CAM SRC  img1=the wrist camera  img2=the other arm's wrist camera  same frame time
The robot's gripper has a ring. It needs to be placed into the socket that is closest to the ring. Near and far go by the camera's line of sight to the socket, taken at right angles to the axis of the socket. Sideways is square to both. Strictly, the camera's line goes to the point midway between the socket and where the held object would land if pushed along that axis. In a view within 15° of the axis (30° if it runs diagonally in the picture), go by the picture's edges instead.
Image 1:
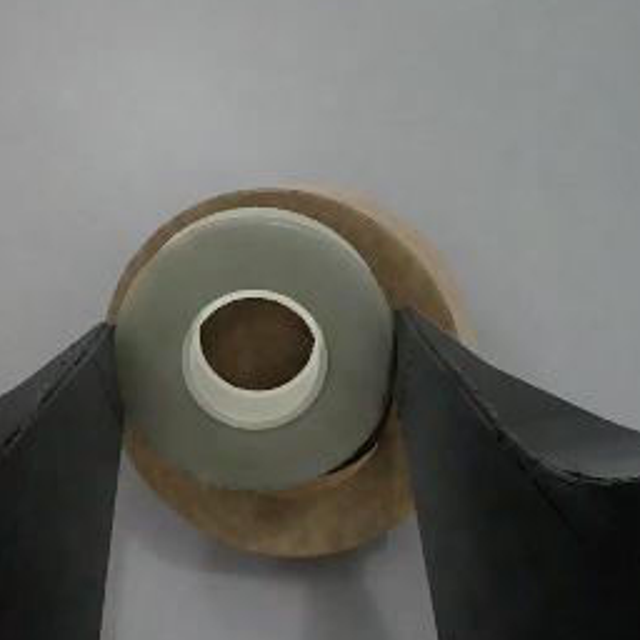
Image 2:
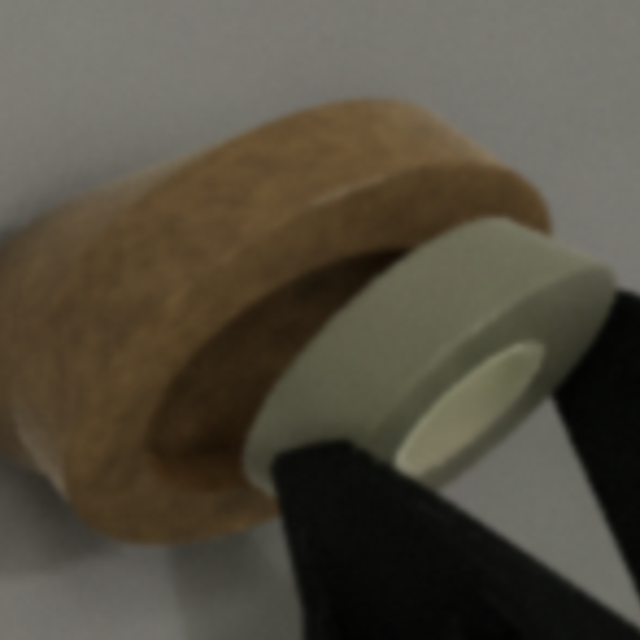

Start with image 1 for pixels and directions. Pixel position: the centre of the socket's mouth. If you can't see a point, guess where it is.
[270, 382]

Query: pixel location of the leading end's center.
[257, 335]

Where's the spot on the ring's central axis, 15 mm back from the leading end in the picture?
[254, 356]

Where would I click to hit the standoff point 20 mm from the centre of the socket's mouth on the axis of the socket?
[235, 409]

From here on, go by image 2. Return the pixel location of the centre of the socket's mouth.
[293, 380]

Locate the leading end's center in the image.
[370, 358]

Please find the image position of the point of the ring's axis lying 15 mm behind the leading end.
[450, 403]

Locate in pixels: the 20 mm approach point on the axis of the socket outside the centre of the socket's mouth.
[357, 446]

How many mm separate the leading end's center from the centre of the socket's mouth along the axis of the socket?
12 mm

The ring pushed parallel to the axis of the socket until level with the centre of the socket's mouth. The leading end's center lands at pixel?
[329, 319]

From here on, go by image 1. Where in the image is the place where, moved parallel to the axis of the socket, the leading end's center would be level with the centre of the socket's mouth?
[277, 323]

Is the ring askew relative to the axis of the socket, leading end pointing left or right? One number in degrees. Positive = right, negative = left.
-17.4

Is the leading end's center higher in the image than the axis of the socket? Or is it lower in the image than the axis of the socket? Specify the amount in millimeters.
Higher, 12 mm

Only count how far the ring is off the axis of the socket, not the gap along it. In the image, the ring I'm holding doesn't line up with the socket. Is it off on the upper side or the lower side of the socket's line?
upper

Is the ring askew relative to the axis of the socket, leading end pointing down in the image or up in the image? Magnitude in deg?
Up, 1.7 degrees
